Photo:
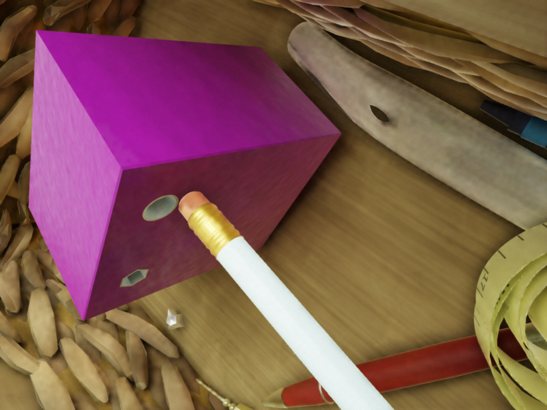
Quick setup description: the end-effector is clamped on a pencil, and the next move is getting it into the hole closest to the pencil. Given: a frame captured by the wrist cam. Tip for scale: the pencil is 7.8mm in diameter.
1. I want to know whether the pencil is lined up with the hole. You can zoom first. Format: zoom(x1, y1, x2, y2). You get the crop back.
zoom(90, 110, 300, 320)
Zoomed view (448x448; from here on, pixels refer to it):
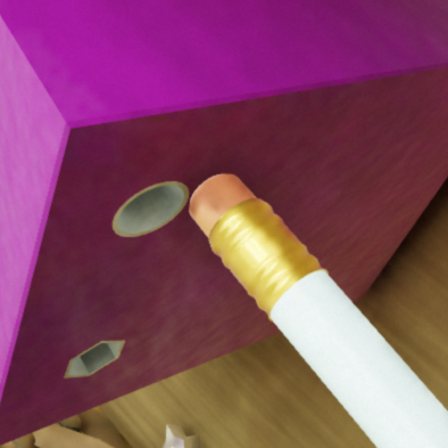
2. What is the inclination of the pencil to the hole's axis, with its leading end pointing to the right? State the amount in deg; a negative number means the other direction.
-6
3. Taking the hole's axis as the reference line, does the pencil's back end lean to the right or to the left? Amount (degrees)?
6° right
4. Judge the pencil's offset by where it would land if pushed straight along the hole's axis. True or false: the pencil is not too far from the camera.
True
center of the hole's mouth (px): (151, 209)
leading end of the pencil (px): (210, 191)
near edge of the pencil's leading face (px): (203, 178)
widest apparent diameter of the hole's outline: 74 px
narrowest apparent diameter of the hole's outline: 36 px
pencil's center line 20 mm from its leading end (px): (323, 324)
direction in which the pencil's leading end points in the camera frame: [-0.65, -0.68, 0.33]
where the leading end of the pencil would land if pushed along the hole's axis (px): (183, 151)
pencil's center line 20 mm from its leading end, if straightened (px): (307, 335)
